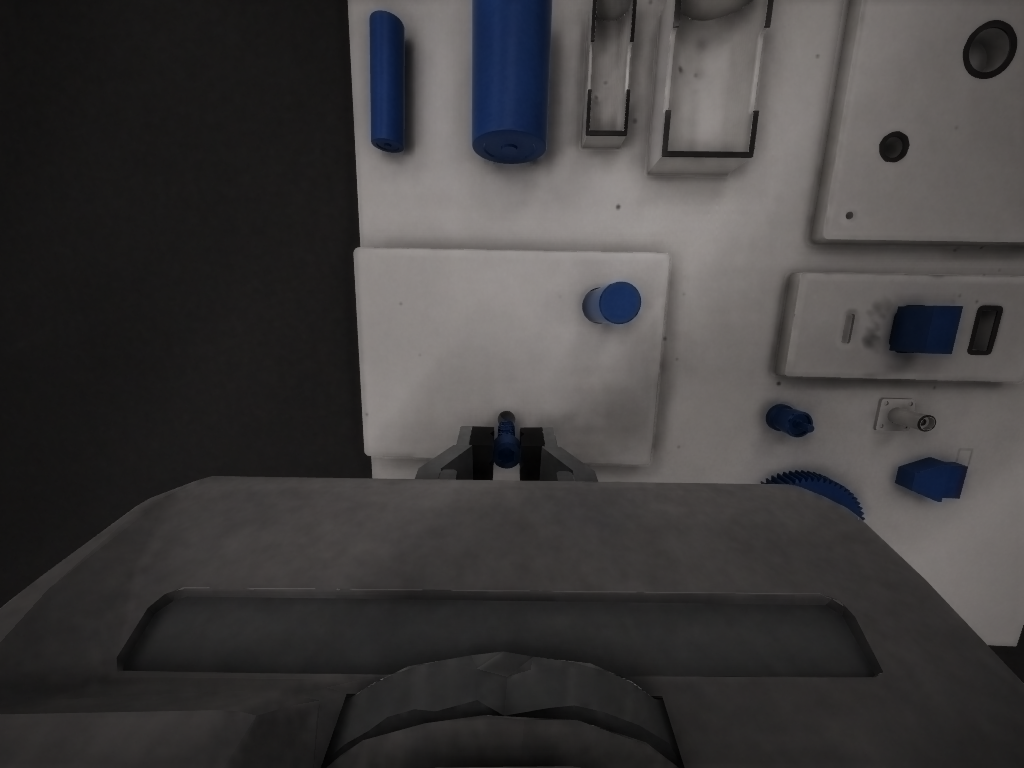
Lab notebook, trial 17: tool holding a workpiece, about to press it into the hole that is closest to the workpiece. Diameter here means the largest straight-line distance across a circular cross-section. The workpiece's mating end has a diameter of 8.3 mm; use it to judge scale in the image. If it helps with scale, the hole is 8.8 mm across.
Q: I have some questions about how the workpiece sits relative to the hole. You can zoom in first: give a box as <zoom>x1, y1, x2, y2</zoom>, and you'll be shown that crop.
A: <zoom>460, 380, 560, 480</zoom>
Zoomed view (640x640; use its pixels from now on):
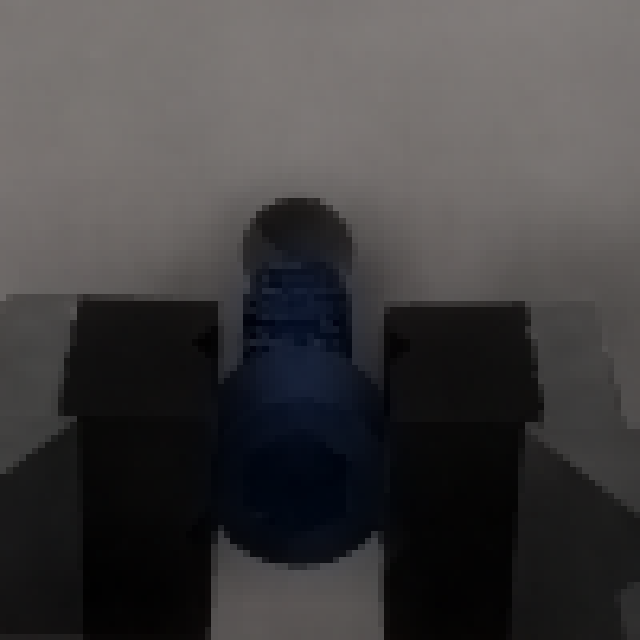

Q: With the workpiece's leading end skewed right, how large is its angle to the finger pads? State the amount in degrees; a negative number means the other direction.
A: -1

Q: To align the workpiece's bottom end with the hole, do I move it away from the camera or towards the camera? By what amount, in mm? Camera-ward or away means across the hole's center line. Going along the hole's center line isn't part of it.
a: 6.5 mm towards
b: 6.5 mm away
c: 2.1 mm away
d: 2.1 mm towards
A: d

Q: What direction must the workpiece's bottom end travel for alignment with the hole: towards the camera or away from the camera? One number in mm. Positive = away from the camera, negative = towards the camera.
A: -2.1

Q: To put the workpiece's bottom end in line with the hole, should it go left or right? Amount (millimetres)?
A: left, 0.7 mm

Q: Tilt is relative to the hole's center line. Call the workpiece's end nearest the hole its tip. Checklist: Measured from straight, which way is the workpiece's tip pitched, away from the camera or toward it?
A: The tip is pitched 7° toward the camera.

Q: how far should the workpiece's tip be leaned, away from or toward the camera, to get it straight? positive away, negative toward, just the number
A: +7°

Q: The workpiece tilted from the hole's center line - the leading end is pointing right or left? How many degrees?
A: left, 4 deg
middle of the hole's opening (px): (297, 253)
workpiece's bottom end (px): (298, 303)
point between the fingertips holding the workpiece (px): (300, 373)
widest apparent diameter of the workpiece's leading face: 106 px
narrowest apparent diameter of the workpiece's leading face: 96 px
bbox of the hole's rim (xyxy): [242, 199, 353, 306]
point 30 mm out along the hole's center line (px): (277, 377)
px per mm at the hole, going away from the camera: 12.0
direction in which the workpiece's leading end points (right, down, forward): [-0.02, -0.31, 0.95]
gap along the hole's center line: 6.4 mm
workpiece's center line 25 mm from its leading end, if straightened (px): (280, 414)
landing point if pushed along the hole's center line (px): (301, 279)
